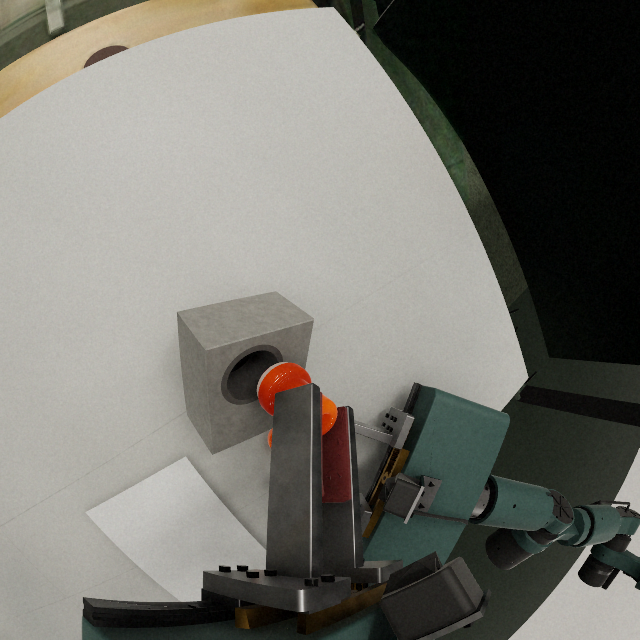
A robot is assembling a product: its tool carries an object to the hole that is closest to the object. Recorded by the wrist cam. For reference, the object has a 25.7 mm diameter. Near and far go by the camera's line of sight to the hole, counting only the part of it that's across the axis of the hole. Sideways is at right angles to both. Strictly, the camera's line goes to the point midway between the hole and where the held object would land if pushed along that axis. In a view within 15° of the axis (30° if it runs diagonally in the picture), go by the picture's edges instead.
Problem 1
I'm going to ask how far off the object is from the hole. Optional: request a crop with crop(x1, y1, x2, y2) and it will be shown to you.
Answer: crop(220, 320, 380, 480)
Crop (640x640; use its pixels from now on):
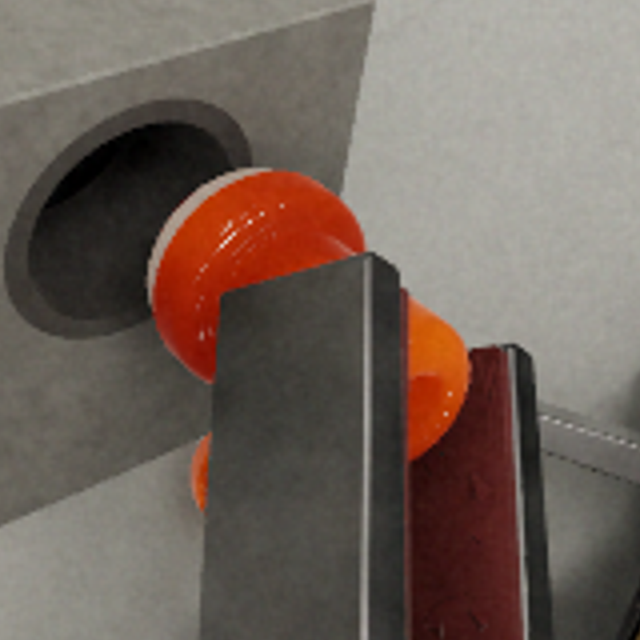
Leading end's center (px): (225, 250)
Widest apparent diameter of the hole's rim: 238 px
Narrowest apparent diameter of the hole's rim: 155 px
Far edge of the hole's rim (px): (184, 275)
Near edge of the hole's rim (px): (75, 165)
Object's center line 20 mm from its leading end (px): (324, 335)
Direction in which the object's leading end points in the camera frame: [-0.62, -0.31, 0.72]
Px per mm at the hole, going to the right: 8.9
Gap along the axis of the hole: 3.6 mm
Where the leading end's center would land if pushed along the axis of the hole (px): (208, 233)
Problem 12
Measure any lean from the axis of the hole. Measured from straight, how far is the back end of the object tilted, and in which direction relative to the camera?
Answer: 11°, toward the camera
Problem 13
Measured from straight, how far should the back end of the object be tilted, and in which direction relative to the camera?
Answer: 11°, away from the camera
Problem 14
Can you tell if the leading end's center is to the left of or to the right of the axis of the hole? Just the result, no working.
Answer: Right
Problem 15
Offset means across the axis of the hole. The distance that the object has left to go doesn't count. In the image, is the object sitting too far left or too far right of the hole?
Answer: Right
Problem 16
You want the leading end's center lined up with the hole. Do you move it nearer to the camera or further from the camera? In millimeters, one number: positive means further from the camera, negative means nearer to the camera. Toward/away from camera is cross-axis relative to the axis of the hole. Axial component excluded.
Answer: -10.7
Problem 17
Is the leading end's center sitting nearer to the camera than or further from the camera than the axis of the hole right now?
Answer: Further
